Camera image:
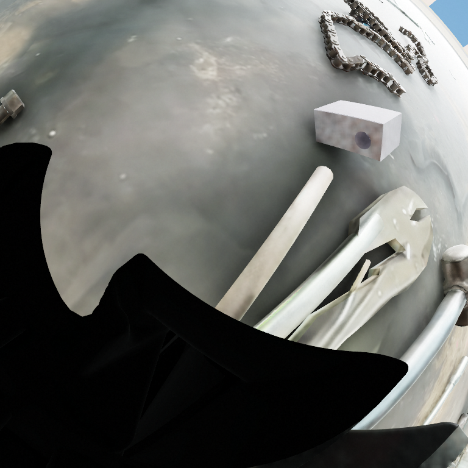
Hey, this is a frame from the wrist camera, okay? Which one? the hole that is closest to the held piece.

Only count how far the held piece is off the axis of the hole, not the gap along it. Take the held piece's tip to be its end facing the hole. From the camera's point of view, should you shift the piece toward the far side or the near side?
The near side
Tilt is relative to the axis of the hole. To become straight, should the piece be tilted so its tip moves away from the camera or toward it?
It should be tilted so its tip moves toward the camera.
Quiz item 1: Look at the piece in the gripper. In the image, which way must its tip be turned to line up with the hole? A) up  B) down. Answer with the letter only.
B
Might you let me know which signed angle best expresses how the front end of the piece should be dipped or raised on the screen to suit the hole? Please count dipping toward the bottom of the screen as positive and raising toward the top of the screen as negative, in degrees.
+15°
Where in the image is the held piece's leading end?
(325, 172)
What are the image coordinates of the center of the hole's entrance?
(362, 140)
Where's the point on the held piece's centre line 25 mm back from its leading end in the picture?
(305, 203)
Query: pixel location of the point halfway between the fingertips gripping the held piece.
(210, 329)
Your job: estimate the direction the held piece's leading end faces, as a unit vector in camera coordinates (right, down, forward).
[0.59, -0.71, 0.38]
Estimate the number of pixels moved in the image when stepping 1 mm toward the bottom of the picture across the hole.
1.7
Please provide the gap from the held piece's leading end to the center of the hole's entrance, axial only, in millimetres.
36
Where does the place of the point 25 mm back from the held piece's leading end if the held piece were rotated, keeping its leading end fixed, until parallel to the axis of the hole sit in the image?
(293, 193)
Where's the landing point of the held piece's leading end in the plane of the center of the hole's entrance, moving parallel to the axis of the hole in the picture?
(357, 150)
